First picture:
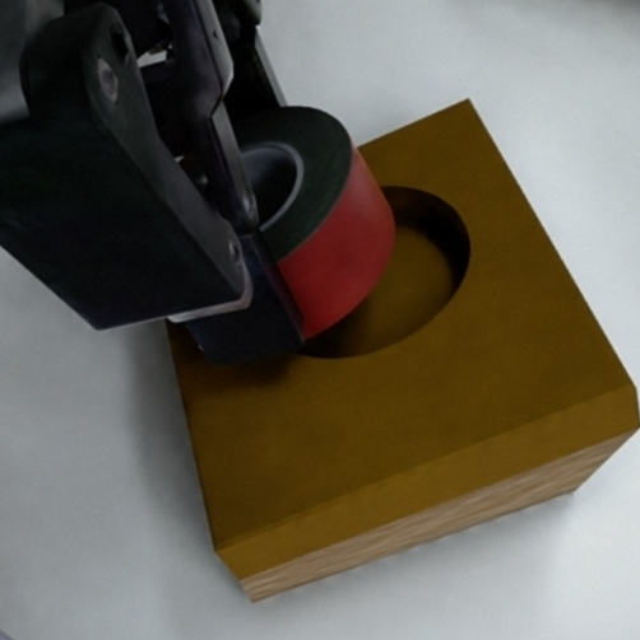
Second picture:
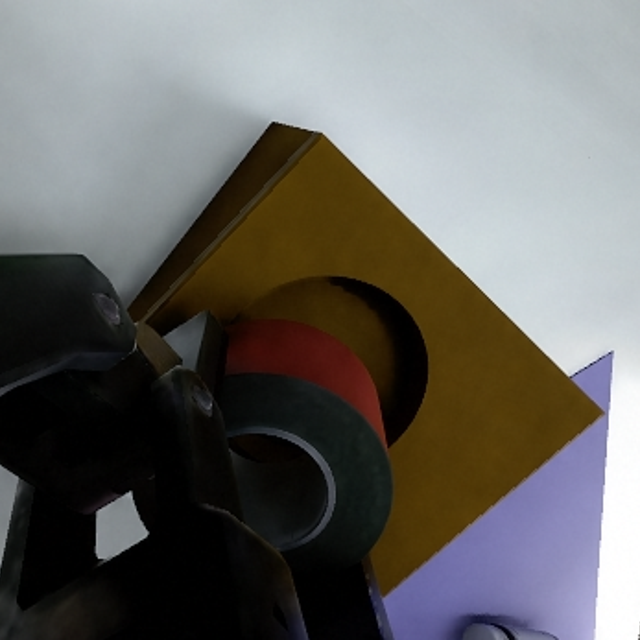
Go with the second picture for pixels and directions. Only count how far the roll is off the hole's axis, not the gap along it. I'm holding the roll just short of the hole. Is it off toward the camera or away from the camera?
It's off away from the camera.
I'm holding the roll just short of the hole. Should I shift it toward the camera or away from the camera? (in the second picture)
I should shift it toward the camera.
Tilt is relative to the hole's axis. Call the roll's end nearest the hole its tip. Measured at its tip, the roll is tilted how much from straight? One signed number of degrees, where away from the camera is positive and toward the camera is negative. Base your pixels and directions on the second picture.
-3°
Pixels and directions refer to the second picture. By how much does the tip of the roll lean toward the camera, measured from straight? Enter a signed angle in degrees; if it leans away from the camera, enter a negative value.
3°
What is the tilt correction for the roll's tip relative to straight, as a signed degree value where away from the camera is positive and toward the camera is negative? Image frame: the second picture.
+3°
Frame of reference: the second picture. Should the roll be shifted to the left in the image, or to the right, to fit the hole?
It should be shifted to the right.
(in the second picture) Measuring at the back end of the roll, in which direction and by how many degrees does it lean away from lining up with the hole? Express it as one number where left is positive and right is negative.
+6°
